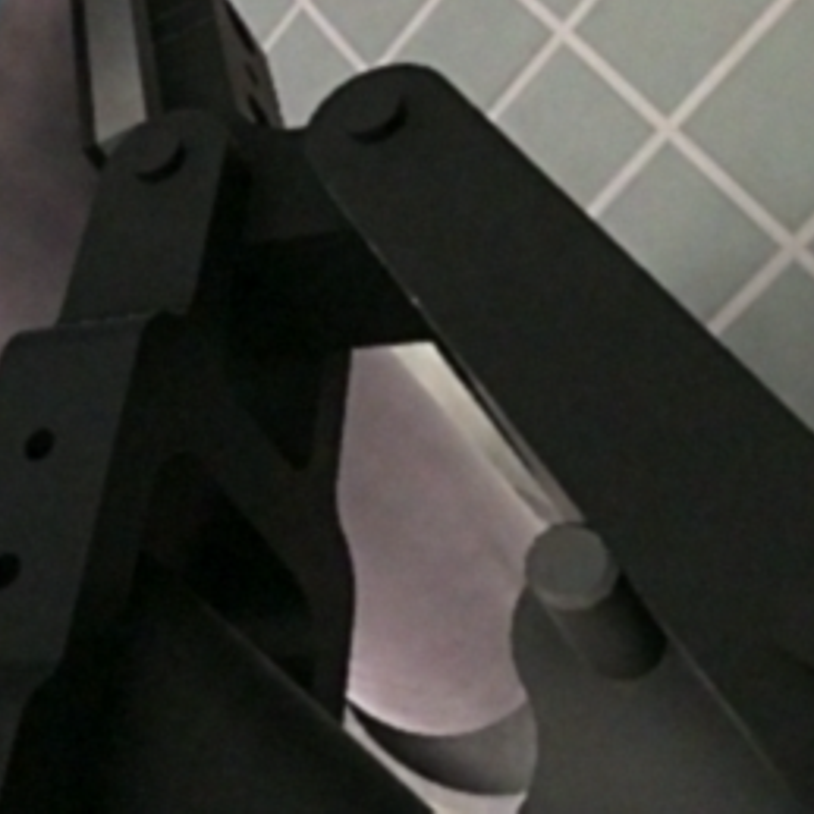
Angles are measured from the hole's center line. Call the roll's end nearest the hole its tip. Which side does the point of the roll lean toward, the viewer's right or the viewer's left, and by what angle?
The viewer's right, 15°
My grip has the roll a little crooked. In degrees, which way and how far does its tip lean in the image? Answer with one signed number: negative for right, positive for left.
-15°
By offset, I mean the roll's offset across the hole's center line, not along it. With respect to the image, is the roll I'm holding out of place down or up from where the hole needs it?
up
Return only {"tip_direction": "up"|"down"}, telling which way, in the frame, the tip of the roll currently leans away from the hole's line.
{"tip_direction": "down"}
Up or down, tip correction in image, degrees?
Up 7°
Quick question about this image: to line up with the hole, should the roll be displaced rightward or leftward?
It should be displaced rightward.
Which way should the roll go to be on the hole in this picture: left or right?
right
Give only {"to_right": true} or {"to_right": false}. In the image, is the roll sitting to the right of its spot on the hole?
{"to_right": false}
